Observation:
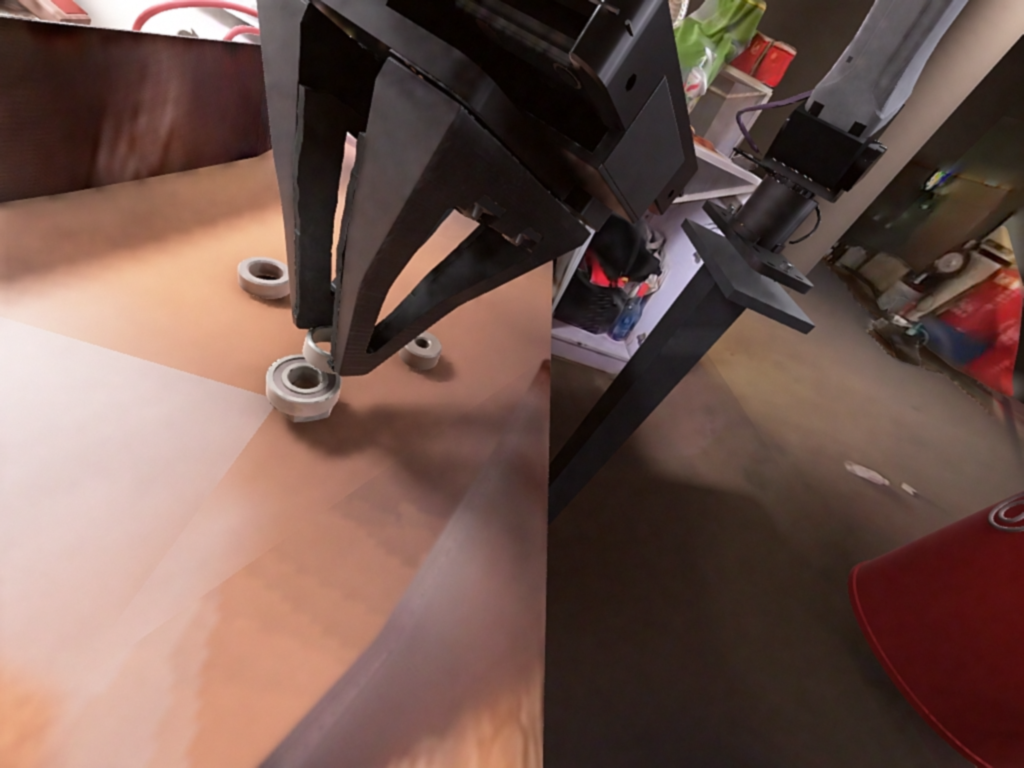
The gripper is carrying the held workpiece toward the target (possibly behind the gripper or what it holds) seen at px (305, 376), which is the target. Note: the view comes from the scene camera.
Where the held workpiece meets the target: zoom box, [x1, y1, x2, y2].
[220, 270, 410, 460]
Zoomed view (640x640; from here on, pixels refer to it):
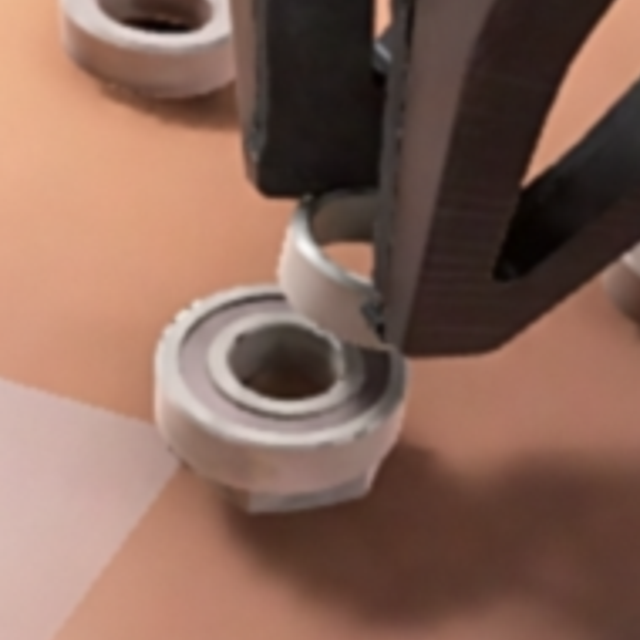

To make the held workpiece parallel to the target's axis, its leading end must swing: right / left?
Right

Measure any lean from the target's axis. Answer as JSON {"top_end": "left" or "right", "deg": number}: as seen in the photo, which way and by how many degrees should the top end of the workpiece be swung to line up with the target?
{"top_end": "left", "deg": 7}

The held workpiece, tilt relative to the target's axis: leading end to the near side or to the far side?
Near side

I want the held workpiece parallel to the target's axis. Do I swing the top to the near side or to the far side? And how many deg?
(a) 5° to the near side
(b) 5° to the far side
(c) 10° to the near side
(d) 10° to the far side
a

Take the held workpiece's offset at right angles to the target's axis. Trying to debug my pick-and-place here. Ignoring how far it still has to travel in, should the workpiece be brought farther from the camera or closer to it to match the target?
Closer

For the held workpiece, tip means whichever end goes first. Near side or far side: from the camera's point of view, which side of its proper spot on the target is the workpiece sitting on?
Far side
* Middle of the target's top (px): (288, 359)
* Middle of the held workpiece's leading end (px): (377, 293)
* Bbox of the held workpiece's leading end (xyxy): [277, 235, 470, 355]
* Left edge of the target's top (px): (155, 345)
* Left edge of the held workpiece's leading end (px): (276, 272)
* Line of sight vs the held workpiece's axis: 52°
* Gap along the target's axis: 5.7 mm
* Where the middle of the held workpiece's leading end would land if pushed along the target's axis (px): (371, 335)
